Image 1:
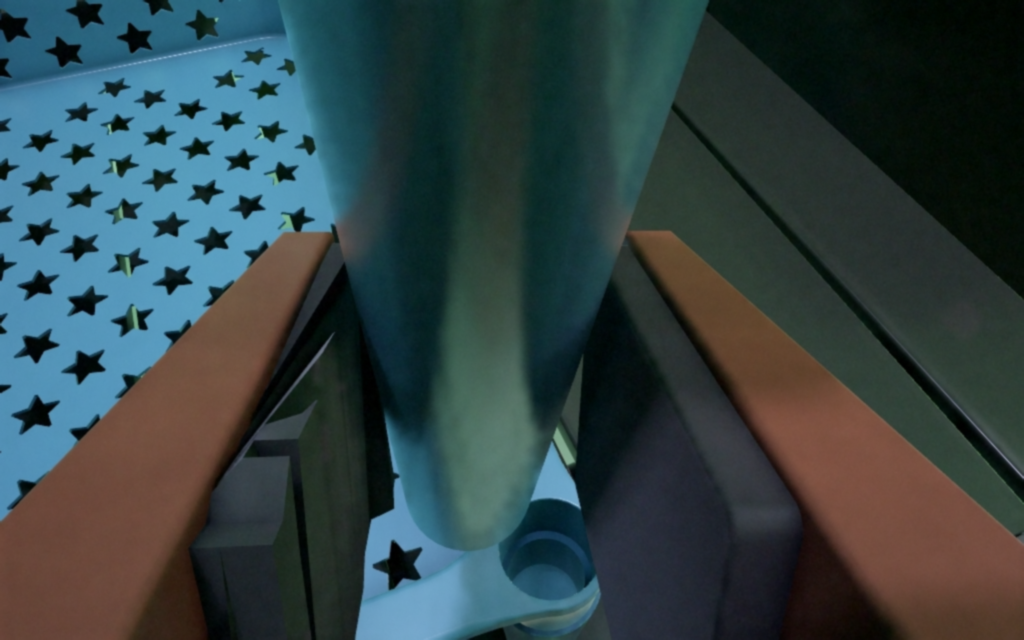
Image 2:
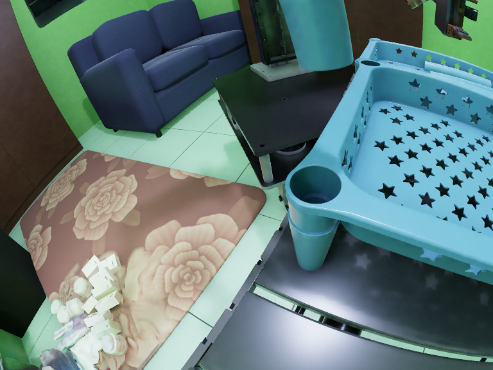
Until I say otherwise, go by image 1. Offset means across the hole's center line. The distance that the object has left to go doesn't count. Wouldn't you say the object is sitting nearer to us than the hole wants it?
Yes
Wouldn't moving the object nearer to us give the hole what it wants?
No
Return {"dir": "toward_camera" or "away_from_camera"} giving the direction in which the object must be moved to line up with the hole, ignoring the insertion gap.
{"dir": "away_from_camera"}
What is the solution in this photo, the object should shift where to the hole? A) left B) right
B
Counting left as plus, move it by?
-13.4 mm
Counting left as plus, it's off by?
13.4 mm
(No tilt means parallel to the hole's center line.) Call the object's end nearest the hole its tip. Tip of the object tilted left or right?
Left
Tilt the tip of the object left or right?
Right
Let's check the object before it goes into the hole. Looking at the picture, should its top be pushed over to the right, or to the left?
Left
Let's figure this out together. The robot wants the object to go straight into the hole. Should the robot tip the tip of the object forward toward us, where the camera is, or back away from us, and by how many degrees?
Forward toward us, 5.8 degrees.
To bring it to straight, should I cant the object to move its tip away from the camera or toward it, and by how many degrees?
Tip toward the camera, 5.8°
